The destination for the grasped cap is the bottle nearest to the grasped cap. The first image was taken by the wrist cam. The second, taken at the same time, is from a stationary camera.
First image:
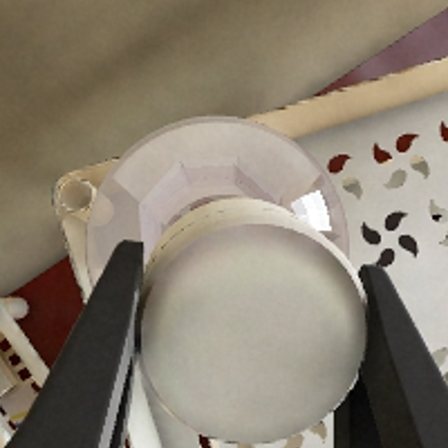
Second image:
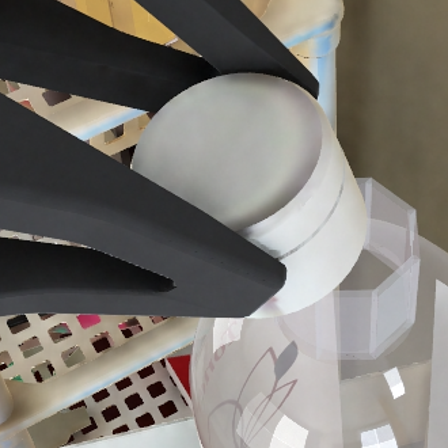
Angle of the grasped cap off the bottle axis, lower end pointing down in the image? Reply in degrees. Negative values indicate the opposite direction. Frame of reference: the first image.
-13

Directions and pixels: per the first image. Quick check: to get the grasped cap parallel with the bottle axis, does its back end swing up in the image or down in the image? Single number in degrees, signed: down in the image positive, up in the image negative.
-13

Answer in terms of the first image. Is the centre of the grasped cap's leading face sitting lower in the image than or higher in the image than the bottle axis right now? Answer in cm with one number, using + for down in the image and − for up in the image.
1.19

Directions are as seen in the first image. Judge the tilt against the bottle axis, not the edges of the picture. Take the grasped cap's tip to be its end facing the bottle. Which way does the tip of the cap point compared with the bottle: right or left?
Left

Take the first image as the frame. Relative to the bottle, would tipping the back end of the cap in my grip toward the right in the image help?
No

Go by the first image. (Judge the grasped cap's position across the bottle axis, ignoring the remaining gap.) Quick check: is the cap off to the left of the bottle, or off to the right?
It's off to the right.

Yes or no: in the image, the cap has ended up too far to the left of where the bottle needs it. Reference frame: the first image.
No
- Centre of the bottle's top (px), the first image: (212, 229)
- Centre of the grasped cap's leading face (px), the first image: (240, 295)
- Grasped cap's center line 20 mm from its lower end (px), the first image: (251, 324)
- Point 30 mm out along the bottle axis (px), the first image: (206, 200)
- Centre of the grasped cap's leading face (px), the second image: (271, 231)
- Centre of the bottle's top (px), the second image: (344, 235)
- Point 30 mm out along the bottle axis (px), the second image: (346, 119)
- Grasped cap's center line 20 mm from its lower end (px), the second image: (237, 161)
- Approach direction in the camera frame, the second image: [0.02, 0.63, 0.77]
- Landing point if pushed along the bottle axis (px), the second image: (272, 254)
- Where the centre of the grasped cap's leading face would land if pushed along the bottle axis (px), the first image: (239, 296)

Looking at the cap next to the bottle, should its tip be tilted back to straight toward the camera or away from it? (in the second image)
Its tip should be tilted back toward the camera.

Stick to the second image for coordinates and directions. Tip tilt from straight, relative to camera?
3° away from the camera.

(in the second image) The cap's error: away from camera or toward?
Toward the camera.

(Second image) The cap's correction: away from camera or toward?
Away from the camera.
